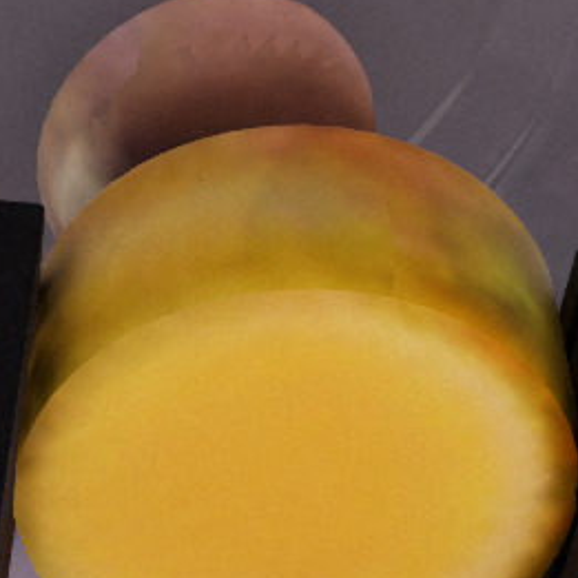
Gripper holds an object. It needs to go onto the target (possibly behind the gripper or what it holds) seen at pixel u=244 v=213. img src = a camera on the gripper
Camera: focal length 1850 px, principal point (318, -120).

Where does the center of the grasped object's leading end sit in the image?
(291, 324)

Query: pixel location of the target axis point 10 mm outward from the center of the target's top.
(292, 307)

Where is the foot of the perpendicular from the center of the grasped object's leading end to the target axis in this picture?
(301, 327)

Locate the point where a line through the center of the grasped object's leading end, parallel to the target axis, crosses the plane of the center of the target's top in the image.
(234, 210)

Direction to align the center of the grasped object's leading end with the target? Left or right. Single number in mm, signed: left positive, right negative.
0

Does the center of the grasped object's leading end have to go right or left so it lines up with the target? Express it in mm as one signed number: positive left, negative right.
0

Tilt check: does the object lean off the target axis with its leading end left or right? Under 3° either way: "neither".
right

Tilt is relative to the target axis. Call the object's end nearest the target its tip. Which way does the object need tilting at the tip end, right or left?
Left

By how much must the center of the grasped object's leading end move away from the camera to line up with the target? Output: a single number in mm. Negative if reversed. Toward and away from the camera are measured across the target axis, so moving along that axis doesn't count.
1

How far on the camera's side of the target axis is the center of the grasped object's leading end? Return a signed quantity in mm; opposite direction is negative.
1
